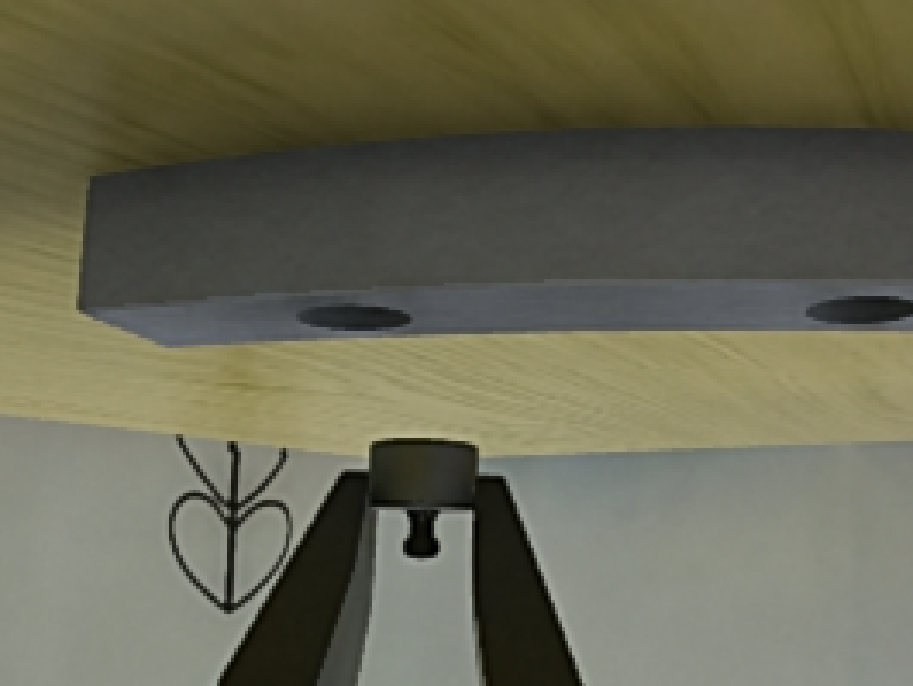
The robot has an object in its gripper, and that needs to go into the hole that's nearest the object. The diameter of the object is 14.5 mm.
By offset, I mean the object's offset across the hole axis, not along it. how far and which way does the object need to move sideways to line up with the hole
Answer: 9.5 mm left
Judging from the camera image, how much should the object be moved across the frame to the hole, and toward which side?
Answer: 9.5 mm toward the left
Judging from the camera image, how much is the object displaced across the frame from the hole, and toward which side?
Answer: 9.5 mm toward the right
